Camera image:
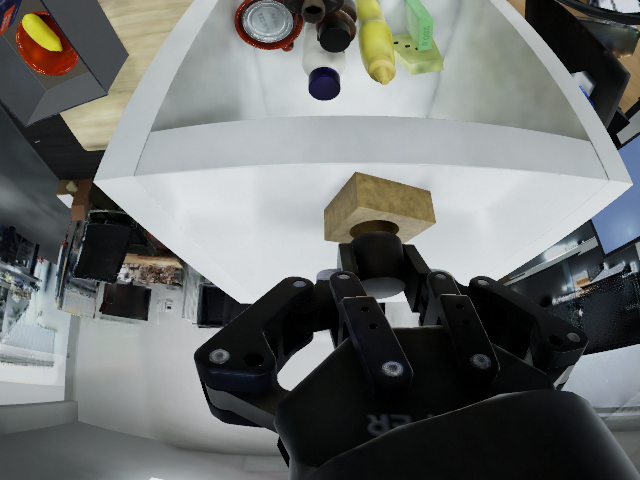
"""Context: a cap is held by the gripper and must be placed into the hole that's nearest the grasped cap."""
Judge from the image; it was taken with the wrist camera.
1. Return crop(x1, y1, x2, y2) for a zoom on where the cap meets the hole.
crop(320, 130, 490, 300)
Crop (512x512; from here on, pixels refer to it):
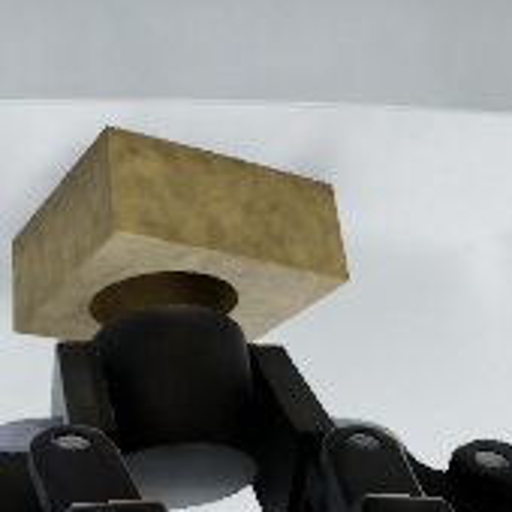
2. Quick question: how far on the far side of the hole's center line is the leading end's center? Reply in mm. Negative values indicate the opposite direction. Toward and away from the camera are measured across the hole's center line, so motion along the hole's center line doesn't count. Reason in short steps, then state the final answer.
Leading end at (166, 350), hole at (163, 305)
Gap along the axis ≈ 15.5 mm
Pushed straight in, it lands at (160, 275)
Its miss has a component of 29.9 px to the near side
Scale that way ≈ 2.11 px/mm
Offset = 29.9 / 2.11 = 14.2 mm
Final answer: -14.2
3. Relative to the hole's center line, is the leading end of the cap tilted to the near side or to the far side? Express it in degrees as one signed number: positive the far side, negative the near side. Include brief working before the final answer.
Leading end at (166, 350)
20 mm back along its center line: (174, 446)
If it were straight, that would be at (172, 454)
The difference has a component of 5.6 px to the near side
At about 1.47 px/mm, that's 5.6 / 1.47 = 3.8 mm
Its tail end leans asin(3.8 / 20) = 11° that way, so its leading end points to the far side
Final answer: 11
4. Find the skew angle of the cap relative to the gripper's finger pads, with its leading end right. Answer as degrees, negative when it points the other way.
0
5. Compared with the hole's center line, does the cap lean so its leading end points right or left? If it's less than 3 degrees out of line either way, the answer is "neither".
neither
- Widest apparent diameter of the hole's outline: 151 px
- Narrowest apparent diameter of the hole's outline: 63 px
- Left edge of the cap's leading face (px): (84, 357)
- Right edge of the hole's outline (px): (239, 299)
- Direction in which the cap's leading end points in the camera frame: [0.02, -0.83, 0.56]
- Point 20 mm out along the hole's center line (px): (170, 397)
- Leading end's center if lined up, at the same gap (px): (168, 375)
